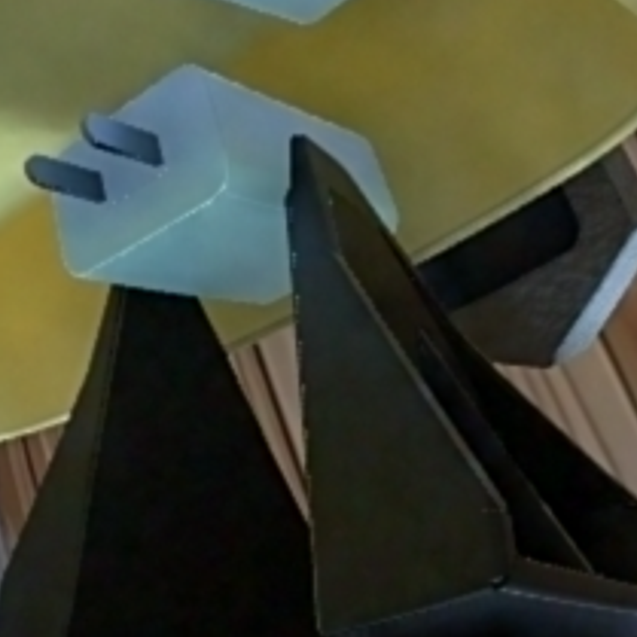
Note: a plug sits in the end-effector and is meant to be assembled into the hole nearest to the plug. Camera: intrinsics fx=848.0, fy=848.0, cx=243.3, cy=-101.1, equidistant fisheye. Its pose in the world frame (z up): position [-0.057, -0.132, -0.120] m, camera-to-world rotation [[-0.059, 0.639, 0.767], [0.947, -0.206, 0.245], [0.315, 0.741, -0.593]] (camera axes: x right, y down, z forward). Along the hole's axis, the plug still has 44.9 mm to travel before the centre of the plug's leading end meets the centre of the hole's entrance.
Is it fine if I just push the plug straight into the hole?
Not yet. Tilt the plug's rear end 8.1° down in the image, pivoting on its leading end. Shift the plug 3.0 mm down in the image and 15.6 mm closer to the camera. Then guide it straight in.

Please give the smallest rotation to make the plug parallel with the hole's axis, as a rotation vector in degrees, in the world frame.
[-5, 5, 4]

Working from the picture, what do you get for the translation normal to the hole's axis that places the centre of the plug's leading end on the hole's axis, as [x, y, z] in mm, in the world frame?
[-9.4, 9.0, 9.2]

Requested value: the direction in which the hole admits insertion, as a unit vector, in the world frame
[0.69, 0.72, 0.00]

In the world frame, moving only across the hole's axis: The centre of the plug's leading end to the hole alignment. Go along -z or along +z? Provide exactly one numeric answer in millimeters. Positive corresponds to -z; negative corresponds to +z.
-9.2

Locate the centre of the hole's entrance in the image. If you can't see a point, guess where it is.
[482, 228]

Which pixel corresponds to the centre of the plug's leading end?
[309, 221]

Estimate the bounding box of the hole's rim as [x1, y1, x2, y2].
[386, 126, 588, 322]

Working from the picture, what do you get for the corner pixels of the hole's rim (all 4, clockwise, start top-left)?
[386, 214], [530, 126], [588, 240], [433, 322]

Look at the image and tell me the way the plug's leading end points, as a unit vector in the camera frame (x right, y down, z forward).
[0.62, 0.42, 0.66]

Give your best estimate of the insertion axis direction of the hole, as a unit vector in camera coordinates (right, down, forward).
[0.64, 0.29, 0.71]
